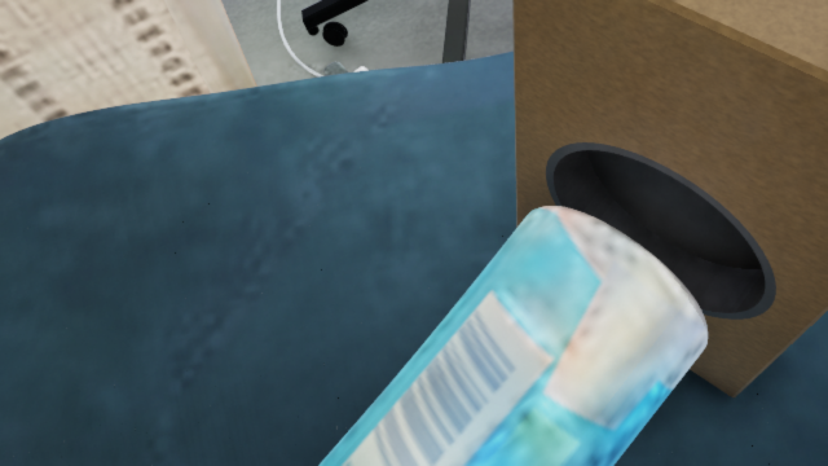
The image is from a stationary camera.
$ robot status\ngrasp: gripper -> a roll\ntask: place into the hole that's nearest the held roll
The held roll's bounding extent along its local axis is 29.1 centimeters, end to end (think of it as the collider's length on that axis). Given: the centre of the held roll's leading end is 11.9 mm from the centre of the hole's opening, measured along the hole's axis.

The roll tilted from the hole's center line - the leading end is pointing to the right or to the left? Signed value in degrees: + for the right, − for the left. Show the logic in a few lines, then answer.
Leading end at [618, 272]
30 mm back along its center line: [533, 377]
If it were straight, that would be at [537, 378]
The difference has a component of 4.1 px to the left
At about 4.92 px/mm, that's 4.1 / 4.92 = 0.8 mm
Its tail end leans asin(0.8 / 30) = 2° that way, so its leading end points to the right
So: 2
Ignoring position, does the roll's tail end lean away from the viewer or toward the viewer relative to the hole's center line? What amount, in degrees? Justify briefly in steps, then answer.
If it were straight, the roll would be seen about 67° from end-on
It's seen about 70° from end-on
Its tail end leans 70 - 67 = 3° away from the viewer, so its leading end points toward the viewer
So: 3° away
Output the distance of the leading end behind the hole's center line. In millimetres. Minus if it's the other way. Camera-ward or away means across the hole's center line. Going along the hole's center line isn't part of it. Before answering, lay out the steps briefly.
Leading end at [618, 272], hole at [650, 234]
Gap along the axis ≈ 11.9 mm
Pushed straight in, it lands at [647, 233]
Its miss has a component of 0.2 px away from the viewer
Scale that way ≈ 2.06 px/mm
Offset = 0.2 / 2.06 = 0.1 mm
So: 0.1
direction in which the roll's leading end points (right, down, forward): [0.66, -0.73, 0.20]
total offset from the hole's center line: 0.6 mm
